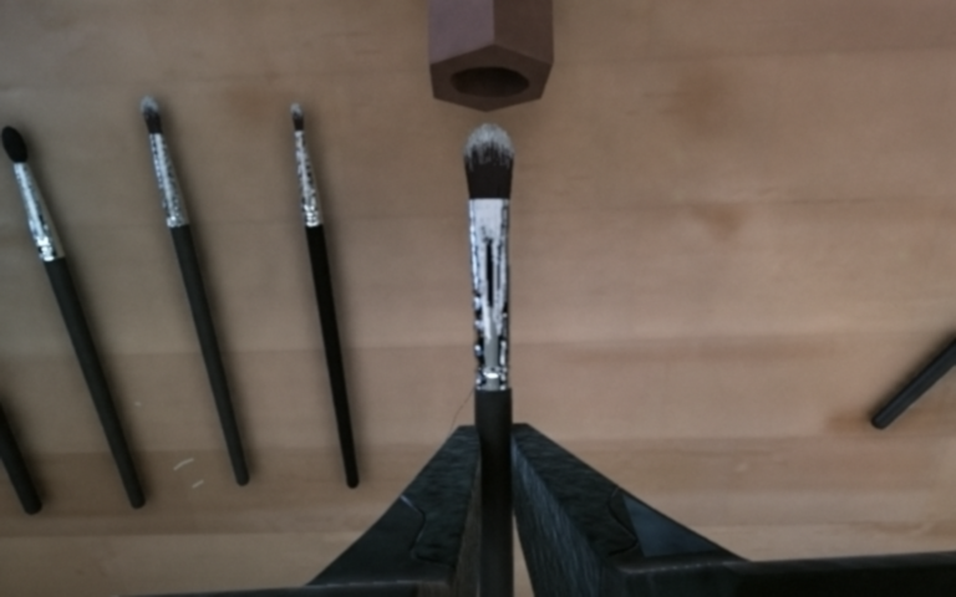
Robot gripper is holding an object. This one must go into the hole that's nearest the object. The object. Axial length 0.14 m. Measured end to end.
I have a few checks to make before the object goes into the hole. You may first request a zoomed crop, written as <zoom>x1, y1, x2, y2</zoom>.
<zoom>360, 30, 650, 320</zoom>
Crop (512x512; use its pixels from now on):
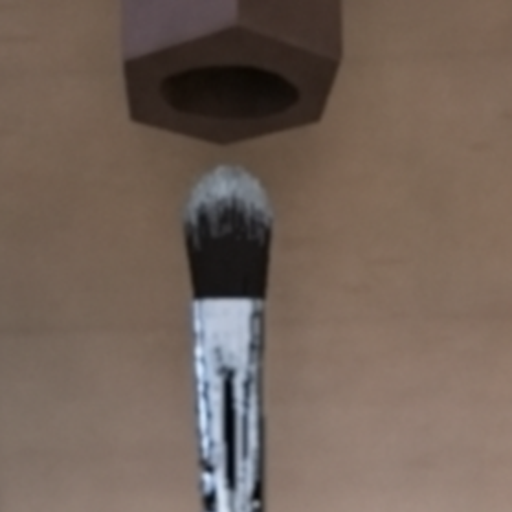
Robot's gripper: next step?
Tilt the object's rear end 8° toward the camera, pivoting on its leading end. Then push it straight in.
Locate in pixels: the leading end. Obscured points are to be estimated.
(225, 164)
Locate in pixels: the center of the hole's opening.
(228, 93)
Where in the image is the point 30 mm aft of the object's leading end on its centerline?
(230, 431)
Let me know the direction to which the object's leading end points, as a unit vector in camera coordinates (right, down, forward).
[-0.02, -1.00, -0.07]
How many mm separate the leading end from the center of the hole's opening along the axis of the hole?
8.3 mm
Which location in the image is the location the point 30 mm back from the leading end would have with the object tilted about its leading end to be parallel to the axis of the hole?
(229, 430)
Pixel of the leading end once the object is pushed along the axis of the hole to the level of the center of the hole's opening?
(224, 93)
